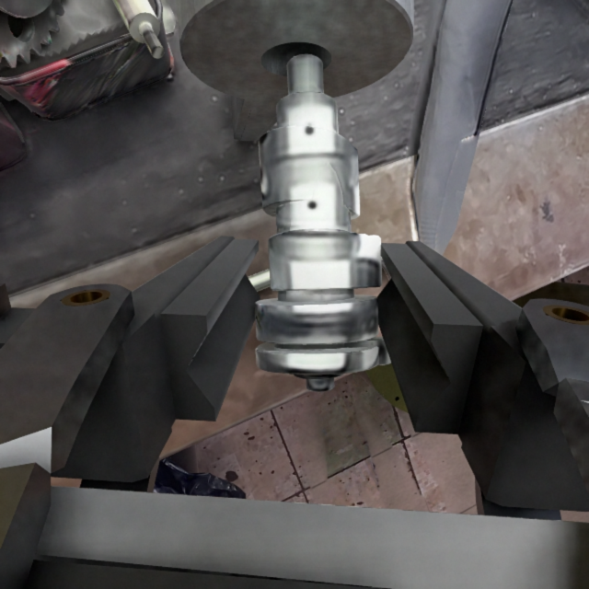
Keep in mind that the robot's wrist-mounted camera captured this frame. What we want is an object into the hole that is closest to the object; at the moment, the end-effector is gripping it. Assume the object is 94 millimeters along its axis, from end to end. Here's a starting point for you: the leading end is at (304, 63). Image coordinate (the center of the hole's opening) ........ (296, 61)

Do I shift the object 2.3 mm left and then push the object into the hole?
No. Tilt the object's rear end 4° farther from the camera, pivoting on its leading end. Then make that move, and guide it straight in.
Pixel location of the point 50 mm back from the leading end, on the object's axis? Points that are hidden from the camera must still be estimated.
(311, 244)
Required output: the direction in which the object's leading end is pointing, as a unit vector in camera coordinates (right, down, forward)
[-0.04, -1.00, -0.07]
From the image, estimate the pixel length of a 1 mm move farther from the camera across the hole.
1.8
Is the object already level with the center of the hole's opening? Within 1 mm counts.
Yes
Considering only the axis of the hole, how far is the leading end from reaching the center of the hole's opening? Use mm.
0.5 mm
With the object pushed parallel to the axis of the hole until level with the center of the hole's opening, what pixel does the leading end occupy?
(304, 61)
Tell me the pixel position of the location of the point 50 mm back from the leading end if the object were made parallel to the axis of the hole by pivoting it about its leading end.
(312, 244)
